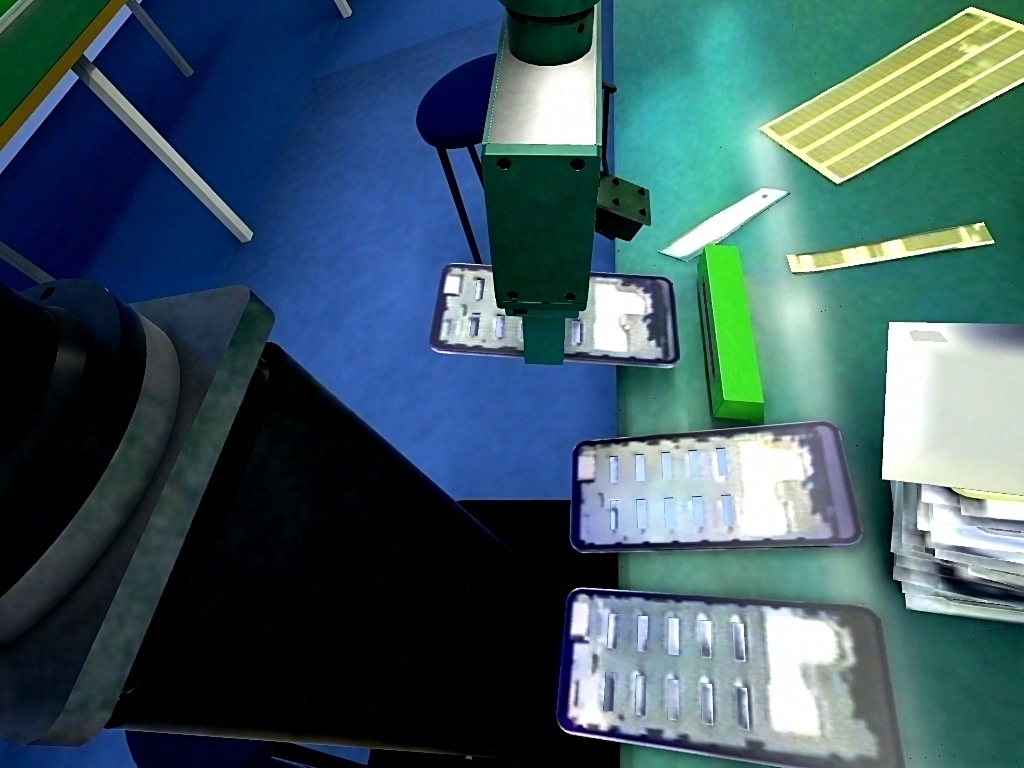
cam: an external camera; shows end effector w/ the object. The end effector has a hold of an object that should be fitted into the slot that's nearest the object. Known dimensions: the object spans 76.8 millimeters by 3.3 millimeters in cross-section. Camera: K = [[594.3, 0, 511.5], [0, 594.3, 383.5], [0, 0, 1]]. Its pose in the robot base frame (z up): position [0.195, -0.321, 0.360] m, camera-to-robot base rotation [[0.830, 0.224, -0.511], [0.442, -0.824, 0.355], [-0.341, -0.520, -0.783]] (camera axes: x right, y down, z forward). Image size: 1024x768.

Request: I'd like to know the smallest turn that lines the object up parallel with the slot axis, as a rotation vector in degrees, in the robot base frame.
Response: [0, 0, 0]
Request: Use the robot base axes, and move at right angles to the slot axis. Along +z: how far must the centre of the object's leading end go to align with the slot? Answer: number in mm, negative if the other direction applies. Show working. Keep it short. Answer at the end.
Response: Move toward the bottom of the picture ≈ 2.8 mm, along [0.10, -0.80, -0.59]
Move to the far side ≈ 0.5 mm, along [-0.50, 0.47, -0.73]
z: 2.8 × -0.59 + 0.5 × -0.73 = -2.0 mm
So: -2.0
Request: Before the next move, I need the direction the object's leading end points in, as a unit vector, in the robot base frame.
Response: [0.86, 0.37, -0.35]
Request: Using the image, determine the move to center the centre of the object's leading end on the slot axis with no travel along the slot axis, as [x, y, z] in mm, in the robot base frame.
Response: [0.0, -2.0, -2.0]
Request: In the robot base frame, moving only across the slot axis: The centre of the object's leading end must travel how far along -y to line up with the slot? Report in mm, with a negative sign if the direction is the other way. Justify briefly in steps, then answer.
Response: Move toward the bottom of the picture ≈ 2.8 mm, along [0.10, -0.80, -0.59]
Move to the far side ≈ 0.5 mm, along [-0.50, 0.47, -0.73]
y: 2.8 × -0.8 + 0.5 × 0.47 = -2.0 mm
So: 2.0
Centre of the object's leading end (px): [676, 320]
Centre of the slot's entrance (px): [708, 327]
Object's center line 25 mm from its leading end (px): [639, 318]
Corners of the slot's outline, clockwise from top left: [704, 281], [715, 373], [712, 378], [702, 286]
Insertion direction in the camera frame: [1.00, 0.08, -0.03]
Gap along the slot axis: 21.5 mm
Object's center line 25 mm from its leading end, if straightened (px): [639, 317]
